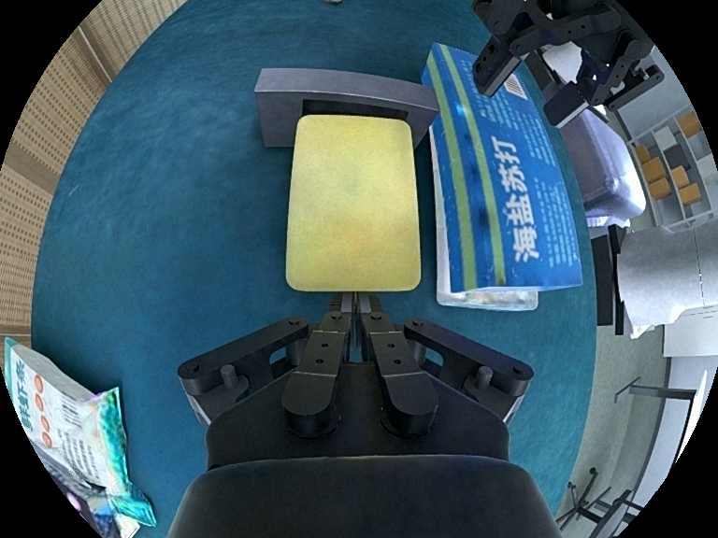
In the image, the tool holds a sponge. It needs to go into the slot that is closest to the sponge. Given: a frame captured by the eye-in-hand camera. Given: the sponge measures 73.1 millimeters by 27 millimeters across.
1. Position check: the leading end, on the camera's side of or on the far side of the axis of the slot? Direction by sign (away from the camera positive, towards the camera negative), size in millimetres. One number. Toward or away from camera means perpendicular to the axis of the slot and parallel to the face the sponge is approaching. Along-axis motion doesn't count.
-3.6
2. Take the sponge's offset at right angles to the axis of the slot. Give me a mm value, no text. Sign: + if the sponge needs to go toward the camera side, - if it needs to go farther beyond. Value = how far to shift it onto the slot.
-3.6
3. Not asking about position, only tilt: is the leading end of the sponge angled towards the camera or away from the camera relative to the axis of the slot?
towards
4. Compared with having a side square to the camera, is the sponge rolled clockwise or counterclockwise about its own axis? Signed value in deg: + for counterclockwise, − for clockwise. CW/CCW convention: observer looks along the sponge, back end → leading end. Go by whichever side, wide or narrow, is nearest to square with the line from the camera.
-5
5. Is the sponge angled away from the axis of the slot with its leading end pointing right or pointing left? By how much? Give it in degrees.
0°
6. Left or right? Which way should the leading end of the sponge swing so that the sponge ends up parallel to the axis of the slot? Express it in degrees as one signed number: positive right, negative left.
0
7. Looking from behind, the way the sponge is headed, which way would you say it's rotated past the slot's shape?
Counterclockwise.
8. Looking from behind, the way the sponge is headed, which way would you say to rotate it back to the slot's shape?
Clockwise.
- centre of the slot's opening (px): [352, 117]
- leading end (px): [353, 126]
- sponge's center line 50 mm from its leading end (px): [353, 191]
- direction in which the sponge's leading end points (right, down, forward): [0.00, -0.99, 0.10]
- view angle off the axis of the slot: 46°
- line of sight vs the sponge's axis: 52°
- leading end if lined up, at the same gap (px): [352, 129]
